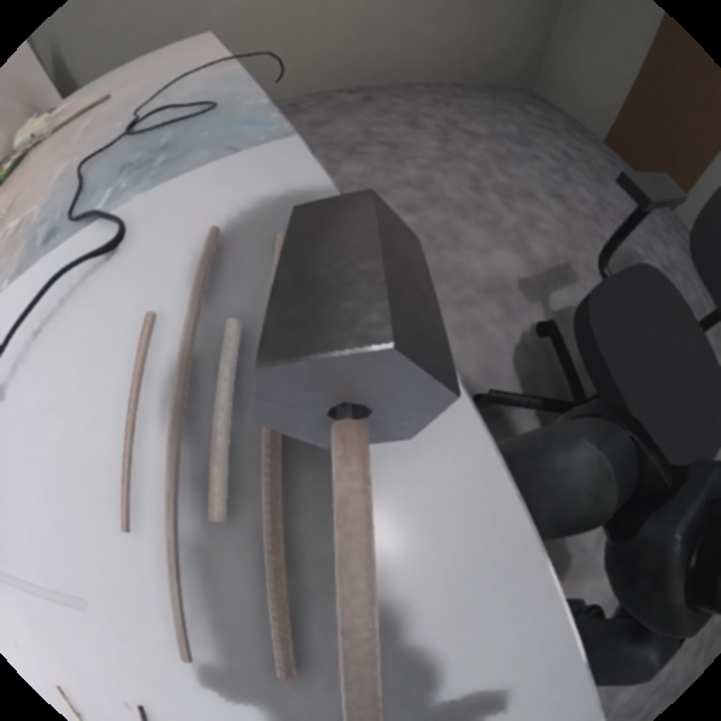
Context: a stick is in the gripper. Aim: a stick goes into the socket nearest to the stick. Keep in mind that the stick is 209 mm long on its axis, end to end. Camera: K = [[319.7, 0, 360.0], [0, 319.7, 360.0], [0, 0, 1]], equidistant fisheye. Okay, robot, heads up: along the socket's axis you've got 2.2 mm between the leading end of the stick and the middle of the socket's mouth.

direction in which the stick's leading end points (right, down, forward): [-0.04, -0.87, 0.49]
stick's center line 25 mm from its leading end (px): [353, 555]

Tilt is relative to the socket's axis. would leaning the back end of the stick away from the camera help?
no

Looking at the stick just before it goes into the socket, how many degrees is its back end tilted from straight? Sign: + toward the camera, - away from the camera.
-6°
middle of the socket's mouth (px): [349, 412]

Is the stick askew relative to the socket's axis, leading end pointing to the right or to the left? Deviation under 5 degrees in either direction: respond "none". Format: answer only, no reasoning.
none
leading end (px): [348, 424]
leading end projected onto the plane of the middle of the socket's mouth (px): [348, 413]
